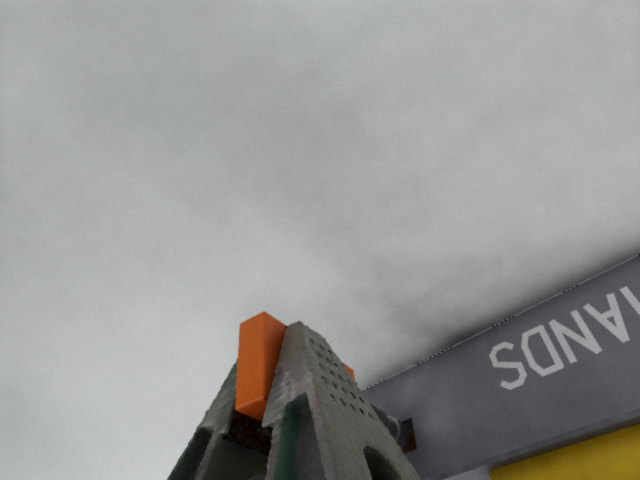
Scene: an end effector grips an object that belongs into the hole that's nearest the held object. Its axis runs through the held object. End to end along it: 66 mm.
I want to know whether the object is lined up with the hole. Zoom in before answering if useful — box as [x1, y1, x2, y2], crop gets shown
[360, 380, 460, 480]
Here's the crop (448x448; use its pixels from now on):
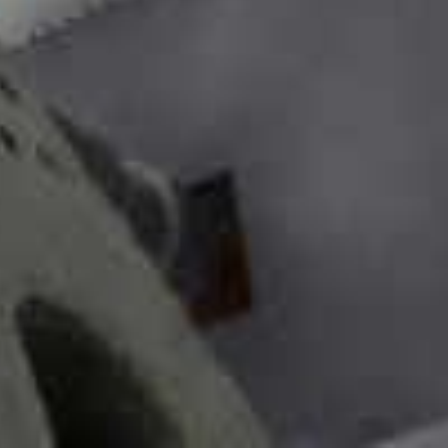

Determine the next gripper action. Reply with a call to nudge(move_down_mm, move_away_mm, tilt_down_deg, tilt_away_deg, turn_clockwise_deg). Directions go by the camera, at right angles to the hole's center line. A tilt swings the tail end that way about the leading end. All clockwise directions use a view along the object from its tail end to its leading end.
nudge(-0.1, 0.4, -1, 13, 0)
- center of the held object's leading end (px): (168, 250)
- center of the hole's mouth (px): (187, 259)
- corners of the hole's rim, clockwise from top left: (124, 214), (232, 168), (255, 308), (140, 352)
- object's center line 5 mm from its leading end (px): (133, 231)
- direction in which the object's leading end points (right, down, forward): [0.57, 0.54, 0.62]
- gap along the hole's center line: 0.25 cm
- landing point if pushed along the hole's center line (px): (190, 262)
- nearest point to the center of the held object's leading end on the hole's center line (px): (164, 246)
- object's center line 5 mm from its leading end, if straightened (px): (121, 223)
